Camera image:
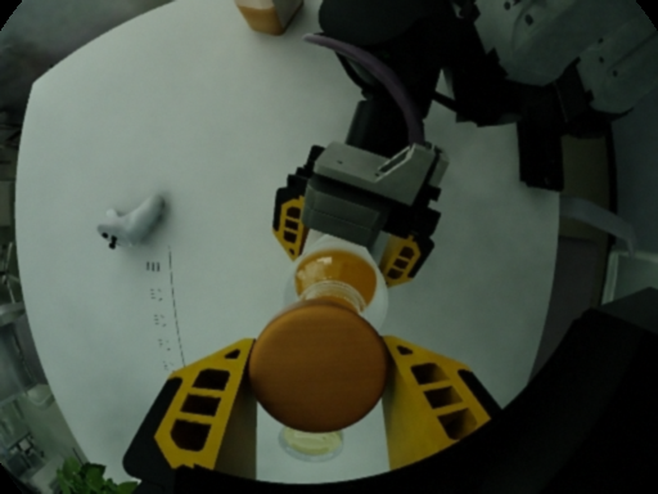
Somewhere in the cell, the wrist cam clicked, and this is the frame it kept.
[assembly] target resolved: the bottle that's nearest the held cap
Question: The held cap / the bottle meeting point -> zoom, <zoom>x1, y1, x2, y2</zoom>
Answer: <zoom>200, 260, 410, 470</zoom>
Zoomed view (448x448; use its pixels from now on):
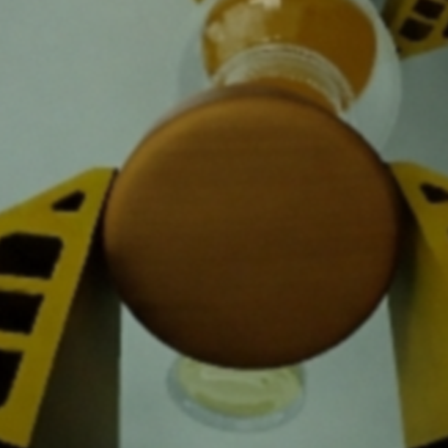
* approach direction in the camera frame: [0.06, -0.12, 0.99]
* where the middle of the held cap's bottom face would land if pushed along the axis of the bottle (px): (252, 178)
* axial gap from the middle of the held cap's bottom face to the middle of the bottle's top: 10.6 mm
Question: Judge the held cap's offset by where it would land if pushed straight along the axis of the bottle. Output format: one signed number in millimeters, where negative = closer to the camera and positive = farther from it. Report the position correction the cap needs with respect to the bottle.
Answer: -9.2
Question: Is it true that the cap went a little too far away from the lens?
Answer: Yes
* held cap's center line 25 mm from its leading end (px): (256, 245)
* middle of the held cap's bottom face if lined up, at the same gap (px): (271, 165)
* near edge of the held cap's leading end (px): (266, 83)
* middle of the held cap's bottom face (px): (247, 201)
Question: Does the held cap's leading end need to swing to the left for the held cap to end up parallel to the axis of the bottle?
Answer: no
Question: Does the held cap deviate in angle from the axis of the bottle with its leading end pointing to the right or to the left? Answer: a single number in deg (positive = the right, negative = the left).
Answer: -7
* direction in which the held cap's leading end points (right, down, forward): [-0.10, 0.10, 0.99]
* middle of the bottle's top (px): (274, 144)
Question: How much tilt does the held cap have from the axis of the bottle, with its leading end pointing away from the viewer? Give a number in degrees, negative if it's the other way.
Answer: 14
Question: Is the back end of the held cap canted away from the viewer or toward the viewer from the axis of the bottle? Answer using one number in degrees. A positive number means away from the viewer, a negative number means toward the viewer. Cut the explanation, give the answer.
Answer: -14
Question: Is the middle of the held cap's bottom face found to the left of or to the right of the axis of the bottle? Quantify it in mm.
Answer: left, 3.2 mm
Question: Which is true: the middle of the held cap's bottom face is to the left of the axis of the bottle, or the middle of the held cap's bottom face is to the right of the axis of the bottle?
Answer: left
